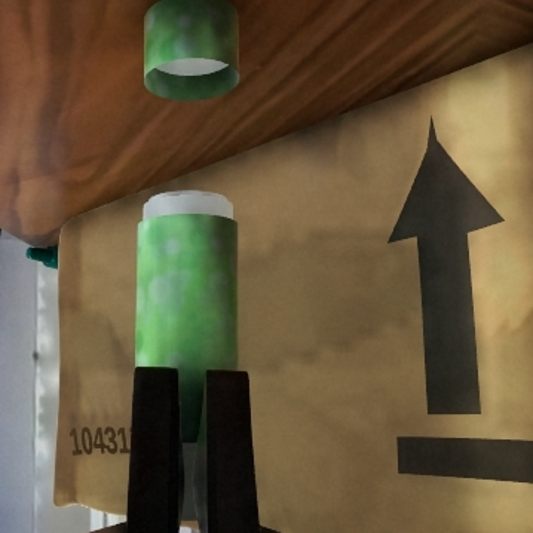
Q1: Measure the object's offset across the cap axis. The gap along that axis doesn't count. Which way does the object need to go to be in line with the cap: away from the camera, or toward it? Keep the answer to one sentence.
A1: It needs to go away from the camera.
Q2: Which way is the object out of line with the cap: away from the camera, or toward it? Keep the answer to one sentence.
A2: It is out of line toward the camera.
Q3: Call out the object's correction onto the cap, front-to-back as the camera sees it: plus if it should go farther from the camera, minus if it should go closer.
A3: +2 mm
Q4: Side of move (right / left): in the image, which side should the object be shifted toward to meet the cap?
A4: Right
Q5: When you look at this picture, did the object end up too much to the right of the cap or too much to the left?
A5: left
